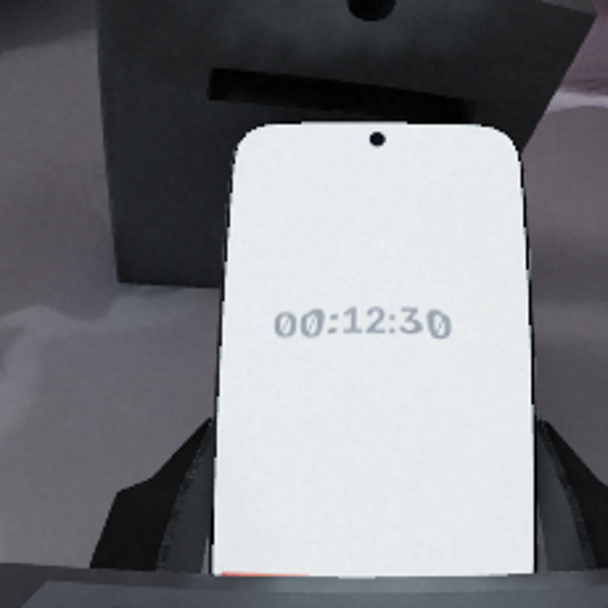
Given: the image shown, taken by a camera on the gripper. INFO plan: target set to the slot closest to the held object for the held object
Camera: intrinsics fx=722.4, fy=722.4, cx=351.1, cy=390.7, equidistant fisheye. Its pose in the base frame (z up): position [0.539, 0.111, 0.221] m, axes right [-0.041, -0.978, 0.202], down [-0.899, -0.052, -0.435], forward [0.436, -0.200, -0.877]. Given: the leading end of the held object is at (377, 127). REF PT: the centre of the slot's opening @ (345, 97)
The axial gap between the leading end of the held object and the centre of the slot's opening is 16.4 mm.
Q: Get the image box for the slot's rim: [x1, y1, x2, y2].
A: [206, 67, 481, 131]

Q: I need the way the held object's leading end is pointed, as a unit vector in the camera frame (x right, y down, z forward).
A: [0.02, -0.98, 0.18]

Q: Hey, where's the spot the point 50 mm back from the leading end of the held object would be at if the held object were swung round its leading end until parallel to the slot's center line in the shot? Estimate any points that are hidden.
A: (392, 294)

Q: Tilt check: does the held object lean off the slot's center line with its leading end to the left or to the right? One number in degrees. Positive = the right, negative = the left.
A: +4

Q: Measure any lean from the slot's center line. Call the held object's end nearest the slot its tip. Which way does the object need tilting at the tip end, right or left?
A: Left

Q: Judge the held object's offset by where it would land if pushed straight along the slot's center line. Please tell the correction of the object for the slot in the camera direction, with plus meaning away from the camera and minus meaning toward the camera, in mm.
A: +3 mm

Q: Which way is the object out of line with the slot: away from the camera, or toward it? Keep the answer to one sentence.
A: It is out of line toward the camera.

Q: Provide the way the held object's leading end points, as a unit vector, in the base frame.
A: [0.96, 0.00, 0.28]

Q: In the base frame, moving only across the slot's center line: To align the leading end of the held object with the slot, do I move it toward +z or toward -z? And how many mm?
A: -z, 5 mm

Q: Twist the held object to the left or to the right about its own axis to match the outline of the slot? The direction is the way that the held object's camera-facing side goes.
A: right

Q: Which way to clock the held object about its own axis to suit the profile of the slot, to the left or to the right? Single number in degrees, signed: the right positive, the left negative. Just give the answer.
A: +14

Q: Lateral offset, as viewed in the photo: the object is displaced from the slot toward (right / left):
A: Right

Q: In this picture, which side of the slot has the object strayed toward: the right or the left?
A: It has strayed toward the right.

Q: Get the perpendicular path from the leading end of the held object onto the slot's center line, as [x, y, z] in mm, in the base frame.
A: [0.0, 6.4, -5.3]

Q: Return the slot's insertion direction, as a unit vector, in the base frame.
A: [1.00, 0.00, 0.00]

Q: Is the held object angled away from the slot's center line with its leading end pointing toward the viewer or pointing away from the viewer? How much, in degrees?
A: toward, 16 degrees

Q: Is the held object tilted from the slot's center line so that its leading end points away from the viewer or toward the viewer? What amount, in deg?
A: toward, 16 degrees

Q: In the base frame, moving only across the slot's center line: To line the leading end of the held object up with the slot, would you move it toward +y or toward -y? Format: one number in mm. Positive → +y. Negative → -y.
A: +6

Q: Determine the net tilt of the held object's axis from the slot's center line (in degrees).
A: 16 degrees
